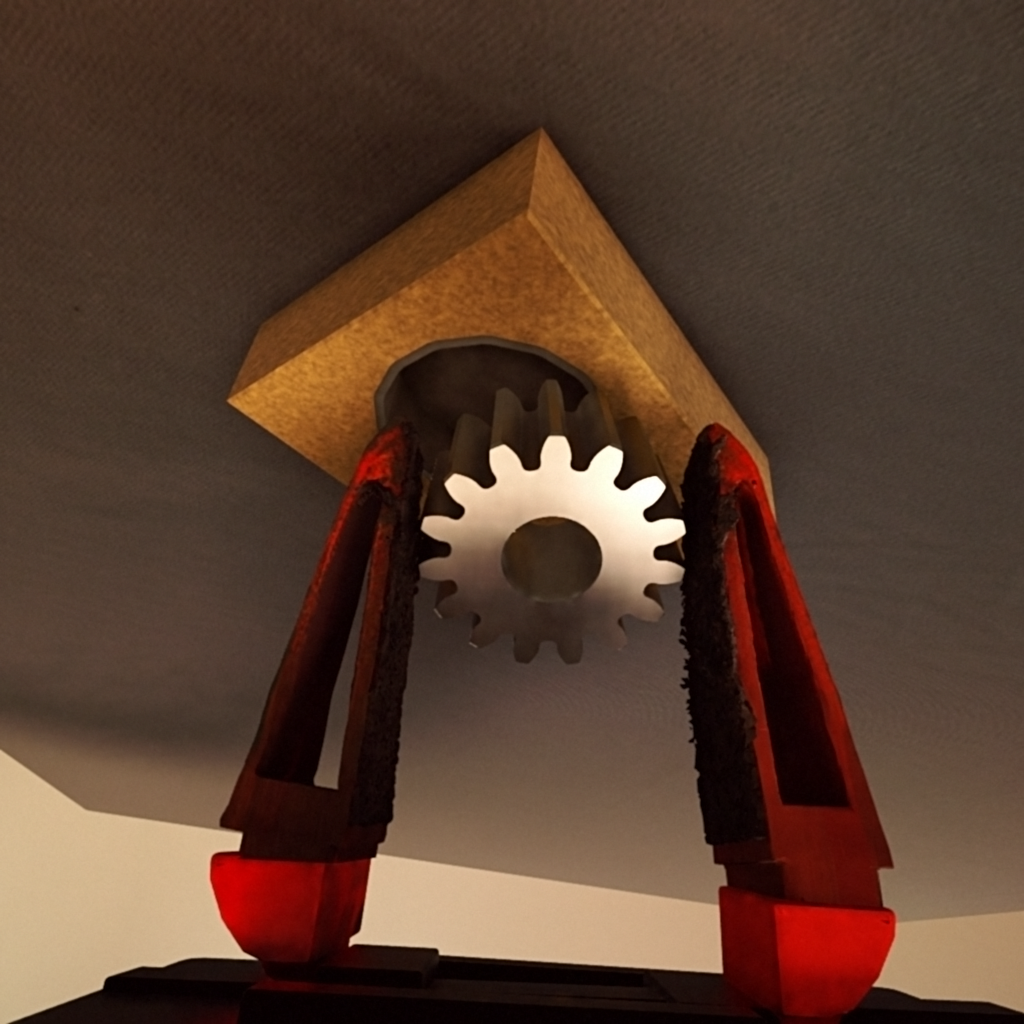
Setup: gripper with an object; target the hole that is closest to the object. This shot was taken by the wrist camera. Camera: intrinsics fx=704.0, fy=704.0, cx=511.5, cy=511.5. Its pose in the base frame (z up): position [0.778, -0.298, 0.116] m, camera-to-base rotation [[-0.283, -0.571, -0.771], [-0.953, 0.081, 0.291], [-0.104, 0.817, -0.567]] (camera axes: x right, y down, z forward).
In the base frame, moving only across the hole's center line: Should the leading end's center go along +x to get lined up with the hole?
yes
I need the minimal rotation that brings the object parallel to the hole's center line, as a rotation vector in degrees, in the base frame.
[-12, -25, 0]
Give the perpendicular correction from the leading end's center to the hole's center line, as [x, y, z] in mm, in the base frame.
[4.0, 11.1, 0.0]
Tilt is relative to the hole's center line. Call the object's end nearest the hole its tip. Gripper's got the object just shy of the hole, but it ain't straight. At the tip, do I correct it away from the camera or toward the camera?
Toward
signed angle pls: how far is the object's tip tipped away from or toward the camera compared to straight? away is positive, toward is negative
+27°
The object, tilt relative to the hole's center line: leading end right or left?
left
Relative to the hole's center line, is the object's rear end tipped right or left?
right
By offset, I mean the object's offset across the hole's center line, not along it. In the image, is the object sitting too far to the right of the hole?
Yes
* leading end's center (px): [547, 489]
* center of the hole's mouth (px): [492, 428]
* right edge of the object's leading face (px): [659, 501]
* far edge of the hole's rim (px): [487, 493]
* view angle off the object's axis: 26 degrees
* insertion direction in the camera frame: [0.10, -0.82, 0.57]
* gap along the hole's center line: 13.2 mm
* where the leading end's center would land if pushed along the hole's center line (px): [552, 435]
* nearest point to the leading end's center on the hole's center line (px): [484, 481]
